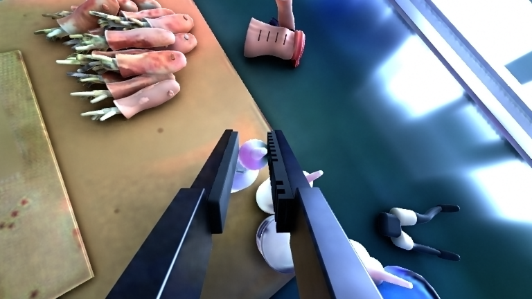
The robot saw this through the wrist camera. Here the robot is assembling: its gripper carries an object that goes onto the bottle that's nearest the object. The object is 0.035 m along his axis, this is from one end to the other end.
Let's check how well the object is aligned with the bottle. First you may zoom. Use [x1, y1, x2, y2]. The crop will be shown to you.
[190, 100, 290, 200]
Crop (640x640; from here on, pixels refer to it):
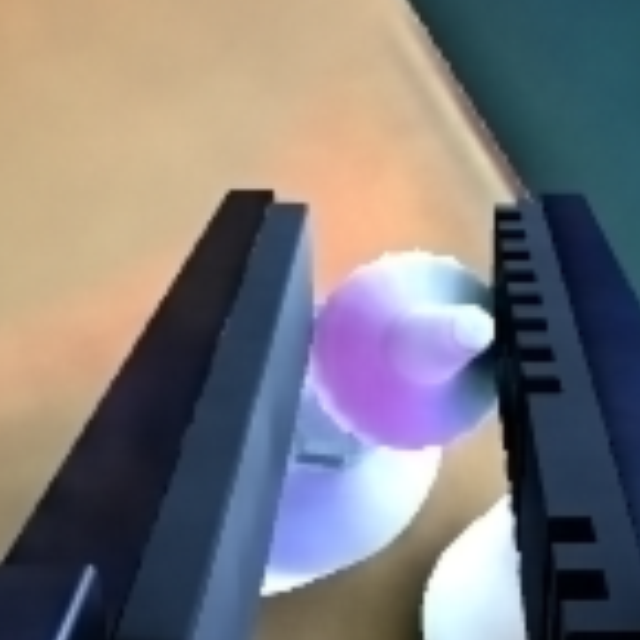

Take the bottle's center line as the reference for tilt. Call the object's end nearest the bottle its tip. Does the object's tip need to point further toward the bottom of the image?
Yes

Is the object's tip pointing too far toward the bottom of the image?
No
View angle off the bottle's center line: 14 degrees

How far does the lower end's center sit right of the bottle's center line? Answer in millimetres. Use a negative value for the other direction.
4.6
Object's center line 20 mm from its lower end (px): (431, 341)
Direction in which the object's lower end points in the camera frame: [-0.19, 0.08, 0.98]
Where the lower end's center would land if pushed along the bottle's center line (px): (370, 415)
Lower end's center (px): (399, 355)

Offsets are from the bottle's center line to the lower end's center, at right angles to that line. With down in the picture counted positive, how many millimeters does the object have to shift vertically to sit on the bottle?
-1.5 mm
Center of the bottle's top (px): (329, 400)

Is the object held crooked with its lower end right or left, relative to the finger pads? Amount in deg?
8 degrees left
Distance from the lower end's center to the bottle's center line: 4.8 mm
